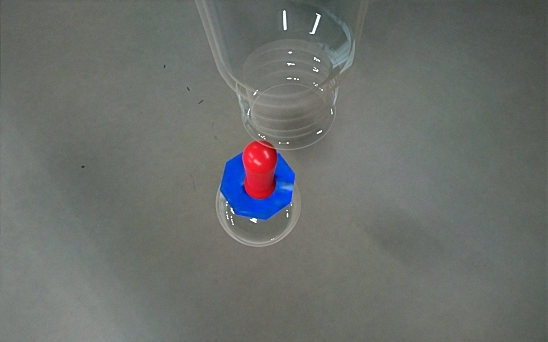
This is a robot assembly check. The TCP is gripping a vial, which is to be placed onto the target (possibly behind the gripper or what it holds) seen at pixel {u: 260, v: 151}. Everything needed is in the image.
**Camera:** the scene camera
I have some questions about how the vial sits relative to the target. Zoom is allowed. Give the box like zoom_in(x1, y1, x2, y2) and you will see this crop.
zoom_in(130, 0, 370, 240)
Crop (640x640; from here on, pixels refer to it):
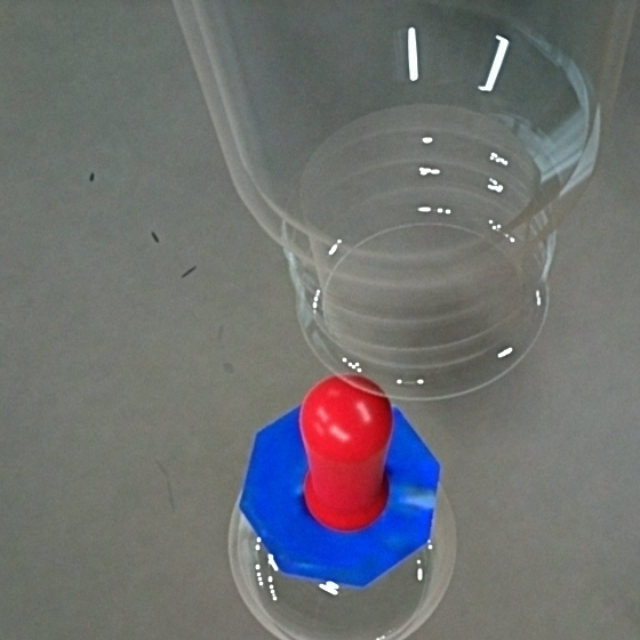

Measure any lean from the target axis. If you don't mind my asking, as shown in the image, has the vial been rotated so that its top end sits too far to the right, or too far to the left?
Its top end sits 8° too far to the left.

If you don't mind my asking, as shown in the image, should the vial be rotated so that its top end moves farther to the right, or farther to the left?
Its top end should move 8° farther to the right.

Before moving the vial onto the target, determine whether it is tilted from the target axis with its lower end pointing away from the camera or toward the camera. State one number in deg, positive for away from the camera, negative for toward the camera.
-10

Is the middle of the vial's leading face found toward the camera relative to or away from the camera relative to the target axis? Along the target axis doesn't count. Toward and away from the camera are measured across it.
away

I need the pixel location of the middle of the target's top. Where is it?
(347, 405)

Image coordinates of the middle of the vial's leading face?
(422, 300)

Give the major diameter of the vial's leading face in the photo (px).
249 px

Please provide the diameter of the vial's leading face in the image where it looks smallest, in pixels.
193 px

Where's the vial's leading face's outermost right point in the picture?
(548, 301)

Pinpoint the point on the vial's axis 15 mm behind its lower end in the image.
(415, 170)

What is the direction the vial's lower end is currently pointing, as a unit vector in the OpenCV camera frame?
[0.08, 0.47, 0.88]

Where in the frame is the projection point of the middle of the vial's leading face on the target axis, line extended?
(346, 300)

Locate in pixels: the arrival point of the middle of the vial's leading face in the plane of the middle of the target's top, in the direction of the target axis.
(402, 405)
